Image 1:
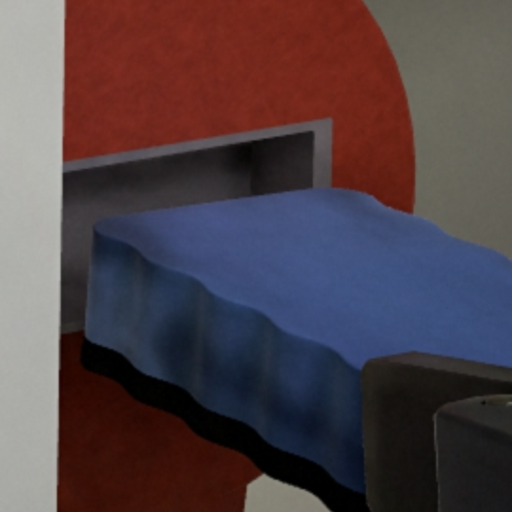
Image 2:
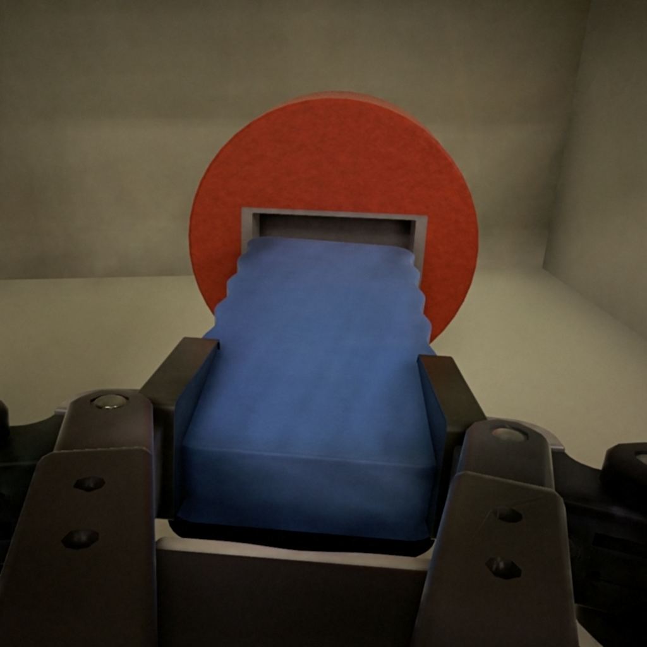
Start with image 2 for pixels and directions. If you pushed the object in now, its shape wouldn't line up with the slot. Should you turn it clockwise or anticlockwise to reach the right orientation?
Turn it anticlockwise.
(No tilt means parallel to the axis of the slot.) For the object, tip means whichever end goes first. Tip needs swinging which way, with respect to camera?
Away from the camera.
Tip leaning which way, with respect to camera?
Toward the camera.
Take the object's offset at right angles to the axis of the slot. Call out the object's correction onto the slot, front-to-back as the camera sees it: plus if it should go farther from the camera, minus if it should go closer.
-4.2 mm
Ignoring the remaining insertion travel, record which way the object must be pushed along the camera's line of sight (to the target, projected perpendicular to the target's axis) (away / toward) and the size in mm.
Toward, 4.2 mm
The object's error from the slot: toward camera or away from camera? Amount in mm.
Away from camera, 4.2 mm.
